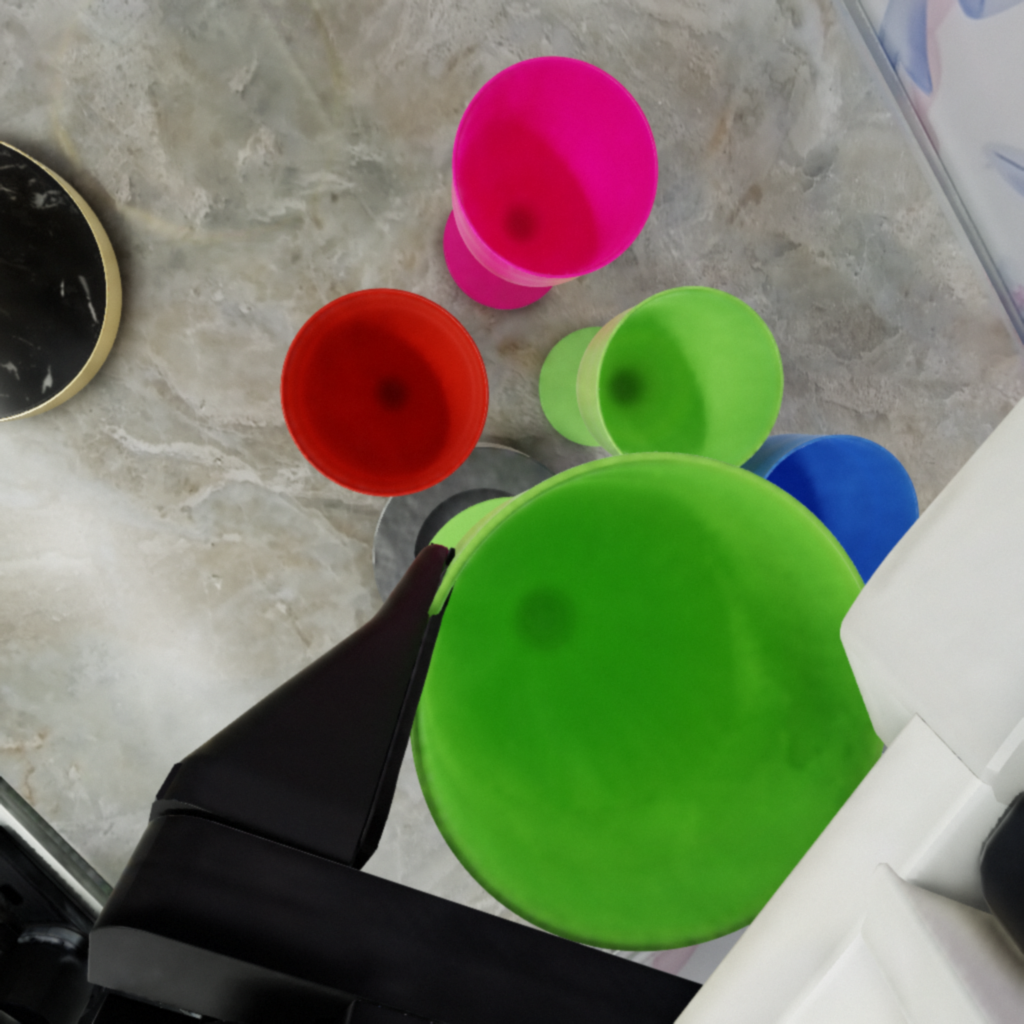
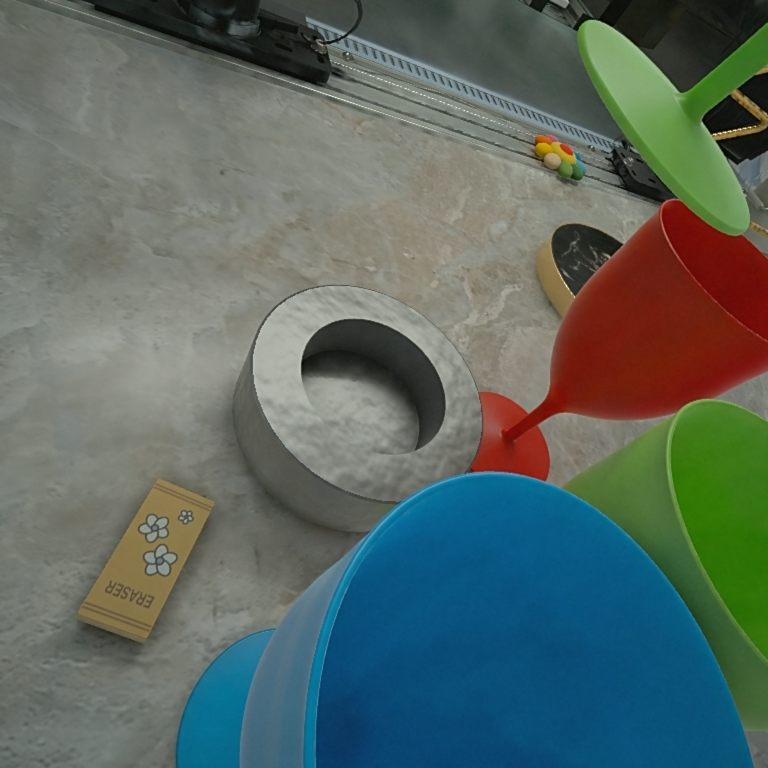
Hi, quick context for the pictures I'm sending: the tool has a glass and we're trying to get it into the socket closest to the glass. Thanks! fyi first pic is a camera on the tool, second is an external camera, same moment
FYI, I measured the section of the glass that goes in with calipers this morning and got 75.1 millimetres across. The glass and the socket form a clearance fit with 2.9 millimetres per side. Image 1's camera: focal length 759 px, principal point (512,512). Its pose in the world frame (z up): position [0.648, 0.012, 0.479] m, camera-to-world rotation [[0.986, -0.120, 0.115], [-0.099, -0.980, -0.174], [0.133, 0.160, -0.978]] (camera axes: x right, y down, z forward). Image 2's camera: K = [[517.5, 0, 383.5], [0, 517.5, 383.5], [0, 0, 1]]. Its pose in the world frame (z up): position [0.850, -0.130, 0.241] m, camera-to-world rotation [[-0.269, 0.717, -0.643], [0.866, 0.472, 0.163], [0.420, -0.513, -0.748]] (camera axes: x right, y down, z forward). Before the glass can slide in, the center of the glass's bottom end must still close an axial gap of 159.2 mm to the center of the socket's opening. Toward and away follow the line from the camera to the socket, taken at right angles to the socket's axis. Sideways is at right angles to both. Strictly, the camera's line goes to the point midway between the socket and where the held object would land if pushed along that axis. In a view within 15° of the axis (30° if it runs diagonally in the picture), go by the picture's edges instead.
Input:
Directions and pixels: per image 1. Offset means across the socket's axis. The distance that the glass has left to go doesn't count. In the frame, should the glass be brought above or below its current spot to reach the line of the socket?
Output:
Below
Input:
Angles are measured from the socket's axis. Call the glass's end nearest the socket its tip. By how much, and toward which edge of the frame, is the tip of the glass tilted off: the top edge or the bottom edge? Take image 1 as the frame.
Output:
9° toward the bottom edge
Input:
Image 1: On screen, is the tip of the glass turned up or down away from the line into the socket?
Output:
down
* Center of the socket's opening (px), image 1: (483,556)
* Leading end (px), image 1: (513,595)
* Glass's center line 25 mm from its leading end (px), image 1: (523,602)
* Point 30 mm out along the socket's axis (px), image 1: (488,568)
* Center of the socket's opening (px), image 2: (377,382)
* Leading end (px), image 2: (664,128)
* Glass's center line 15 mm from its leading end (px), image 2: (716,85)
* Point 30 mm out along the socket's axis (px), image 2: (403,349)
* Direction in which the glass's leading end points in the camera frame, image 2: [-0.55, 0.41, 0.73]
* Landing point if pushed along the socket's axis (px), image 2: (412,398)
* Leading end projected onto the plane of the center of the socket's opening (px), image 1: (476,522)
